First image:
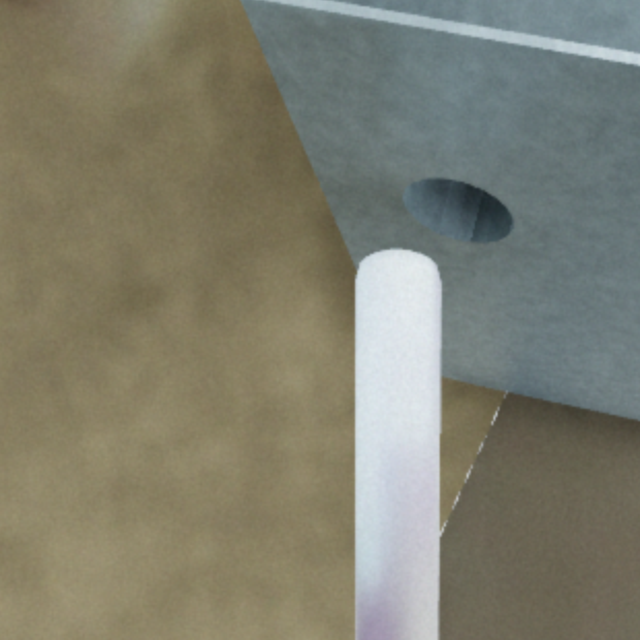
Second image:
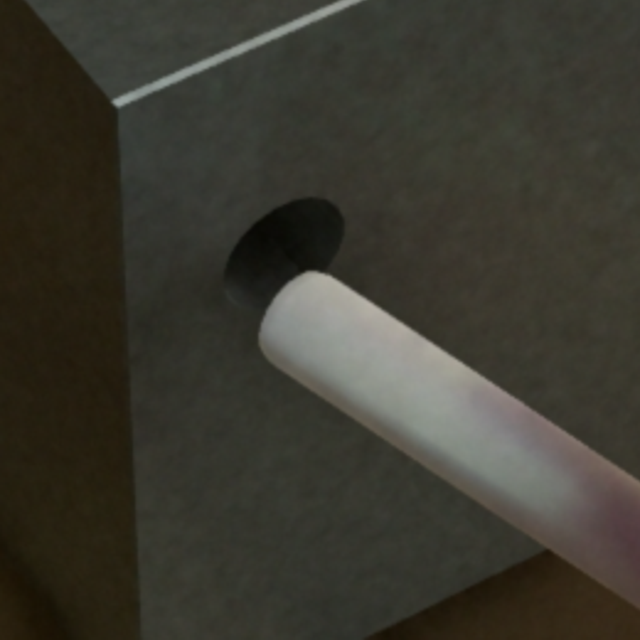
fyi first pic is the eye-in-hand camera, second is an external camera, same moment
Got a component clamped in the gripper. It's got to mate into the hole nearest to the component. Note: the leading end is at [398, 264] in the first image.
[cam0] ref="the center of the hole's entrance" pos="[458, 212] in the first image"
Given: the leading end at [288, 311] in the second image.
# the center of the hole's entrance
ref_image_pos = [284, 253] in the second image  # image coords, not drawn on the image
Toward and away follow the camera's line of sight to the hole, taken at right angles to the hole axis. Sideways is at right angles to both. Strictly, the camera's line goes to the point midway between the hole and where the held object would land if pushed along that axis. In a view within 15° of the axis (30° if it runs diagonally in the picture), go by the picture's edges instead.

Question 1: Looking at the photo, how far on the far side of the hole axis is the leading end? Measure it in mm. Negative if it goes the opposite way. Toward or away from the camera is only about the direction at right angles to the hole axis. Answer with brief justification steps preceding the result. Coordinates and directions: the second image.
The second image: leading end at [288, 311], hole at [284, 253]
The first image: leading end at [398, 264], hole at [458, 212]
Let g be the gap along the axis, d the offset away from the second image's camera, and s the offset to the right in the second image
s ≈ -3.9 mm
In the second image it looks 5.2 mm out along the axis: 0.81 g + 0.59 d = 5.2
In the first image it looks -6.4 mm across the axis (right is positive): 0.61 d + 0.79 s = -6.4
Solving: g = 10.4 mm, d = -5.4 mm
Final answer: -5.4
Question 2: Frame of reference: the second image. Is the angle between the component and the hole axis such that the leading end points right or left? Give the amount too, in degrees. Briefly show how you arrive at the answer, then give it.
Leading end at [288, 311]
30 mm back along its center line: [486, 443]
If it were straight, that would be at [434, 482]
The difference has a component of 64.8 px right
At about 9.18 px/mm, that's 64.8 / 9.18 = 7.1 mm
Its rear end leans asin(7.1 / 30) = 14° that way, so its leading end points left
Final answer: Left, 14°
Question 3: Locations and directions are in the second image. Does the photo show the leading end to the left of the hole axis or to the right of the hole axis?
Left
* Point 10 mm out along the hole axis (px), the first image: [441, 280]
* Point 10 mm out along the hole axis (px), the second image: [330, 307]
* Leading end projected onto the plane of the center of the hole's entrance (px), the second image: [240, 254]
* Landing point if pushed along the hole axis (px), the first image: [416, 192]
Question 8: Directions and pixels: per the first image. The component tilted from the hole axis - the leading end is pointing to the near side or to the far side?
Far side
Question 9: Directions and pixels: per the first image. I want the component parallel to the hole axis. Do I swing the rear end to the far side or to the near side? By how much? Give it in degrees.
Far side, 5°
